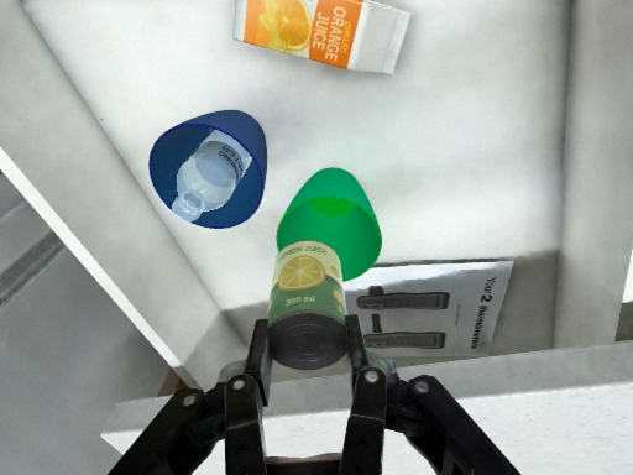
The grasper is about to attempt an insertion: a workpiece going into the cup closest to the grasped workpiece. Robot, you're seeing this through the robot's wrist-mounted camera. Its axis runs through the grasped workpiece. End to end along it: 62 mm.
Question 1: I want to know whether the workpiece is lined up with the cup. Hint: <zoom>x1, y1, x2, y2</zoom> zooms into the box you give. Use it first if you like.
<zoom>210, 140, 460, 390</zoom>
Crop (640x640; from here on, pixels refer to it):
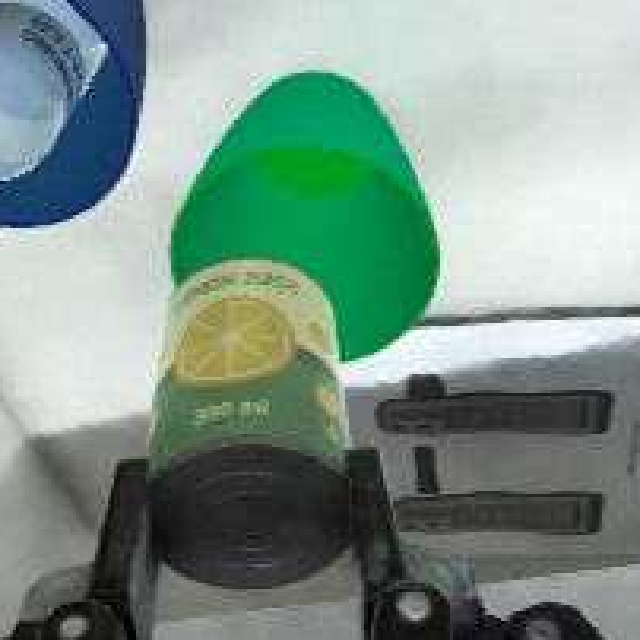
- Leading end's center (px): [248, 323]
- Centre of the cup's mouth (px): [303, 266]
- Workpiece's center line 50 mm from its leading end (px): [249, 475]
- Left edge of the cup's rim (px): [173, 250]
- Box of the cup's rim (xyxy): [174, 151, 435, 364]
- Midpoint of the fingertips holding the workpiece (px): [249, 484]
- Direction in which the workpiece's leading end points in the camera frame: [-0.02, -0.56, 0.83]
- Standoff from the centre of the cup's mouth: 37 mm
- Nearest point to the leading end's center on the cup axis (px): [295, 352]
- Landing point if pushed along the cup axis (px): [262, 239]
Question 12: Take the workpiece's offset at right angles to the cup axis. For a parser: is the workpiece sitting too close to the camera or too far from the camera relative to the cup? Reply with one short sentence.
It is too close to the camera.
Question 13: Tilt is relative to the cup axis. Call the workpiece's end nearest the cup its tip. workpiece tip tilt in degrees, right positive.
-6
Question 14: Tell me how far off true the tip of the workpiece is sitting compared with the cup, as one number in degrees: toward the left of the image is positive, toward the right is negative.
6°
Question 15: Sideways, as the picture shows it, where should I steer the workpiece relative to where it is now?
Further right
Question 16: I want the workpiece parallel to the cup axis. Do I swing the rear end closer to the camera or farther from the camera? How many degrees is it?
Farther, 2°
